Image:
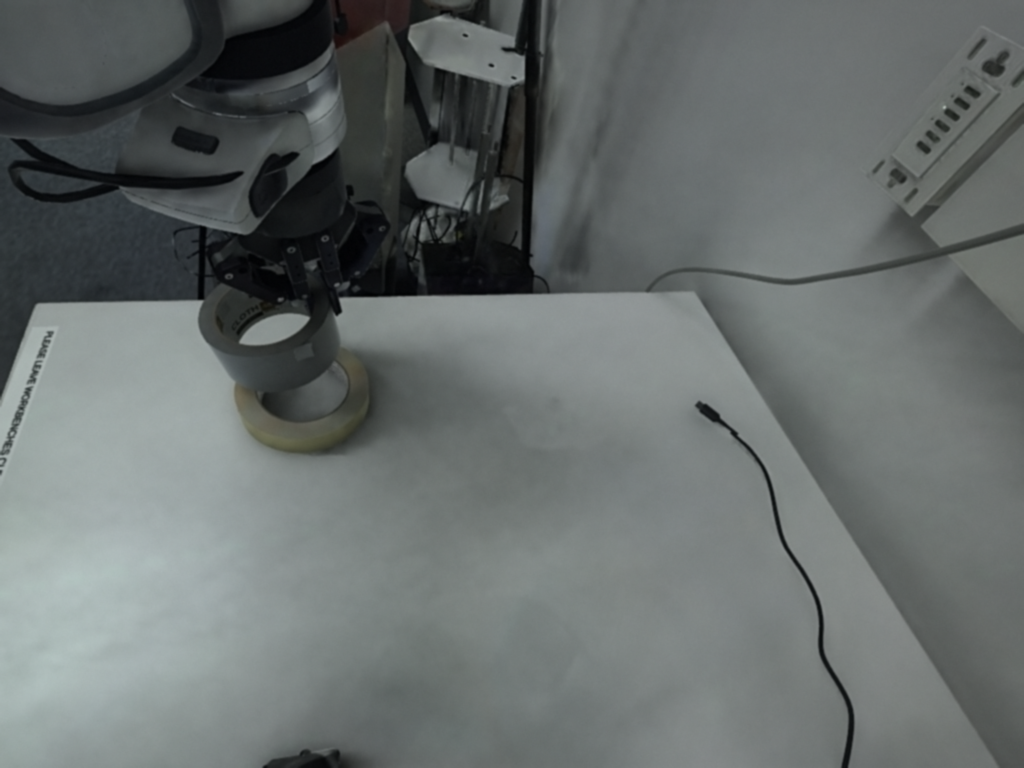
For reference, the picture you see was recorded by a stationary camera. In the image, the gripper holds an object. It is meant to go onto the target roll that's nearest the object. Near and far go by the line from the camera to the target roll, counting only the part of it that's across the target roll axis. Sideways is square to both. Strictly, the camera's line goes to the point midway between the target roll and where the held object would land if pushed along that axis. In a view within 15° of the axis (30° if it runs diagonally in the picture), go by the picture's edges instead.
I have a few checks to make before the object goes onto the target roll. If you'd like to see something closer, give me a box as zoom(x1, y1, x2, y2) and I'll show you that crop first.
zoom(160, 170, 450, 460)
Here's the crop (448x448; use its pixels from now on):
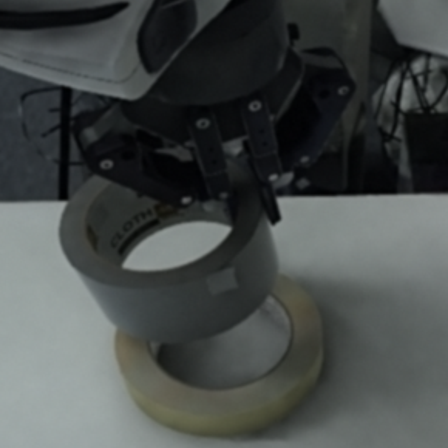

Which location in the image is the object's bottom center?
x=189, y=271

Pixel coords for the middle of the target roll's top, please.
x=222, y=332

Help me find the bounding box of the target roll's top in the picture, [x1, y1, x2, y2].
[114, 260, 322, 416]

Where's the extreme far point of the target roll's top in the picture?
x=208, y=261

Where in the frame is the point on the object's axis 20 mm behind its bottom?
x=179, y=249

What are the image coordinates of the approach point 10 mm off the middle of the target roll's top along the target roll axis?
x=220, y=322

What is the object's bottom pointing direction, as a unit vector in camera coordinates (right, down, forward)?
[-0.08, 0.56, 0.83]

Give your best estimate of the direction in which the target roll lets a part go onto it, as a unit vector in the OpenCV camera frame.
[-0.22, 0.60, 0.77]

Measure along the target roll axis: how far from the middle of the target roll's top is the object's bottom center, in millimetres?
26 mm

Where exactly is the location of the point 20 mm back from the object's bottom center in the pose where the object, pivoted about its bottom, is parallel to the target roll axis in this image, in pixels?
x=184, y=247

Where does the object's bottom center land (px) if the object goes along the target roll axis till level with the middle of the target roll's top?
x=195, y=299

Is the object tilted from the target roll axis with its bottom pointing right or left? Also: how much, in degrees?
9° right

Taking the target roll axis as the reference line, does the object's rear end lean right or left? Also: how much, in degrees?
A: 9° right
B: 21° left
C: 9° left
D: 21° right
C

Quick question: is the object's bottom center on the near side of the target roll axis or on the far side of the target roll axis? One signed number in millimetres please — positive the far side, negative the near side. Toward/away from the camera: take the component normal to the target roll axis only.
29

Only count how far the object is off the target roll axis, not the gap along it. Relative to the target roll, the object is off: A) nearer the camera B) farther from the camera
B

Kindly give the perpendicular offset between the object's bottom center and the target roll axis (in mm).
31
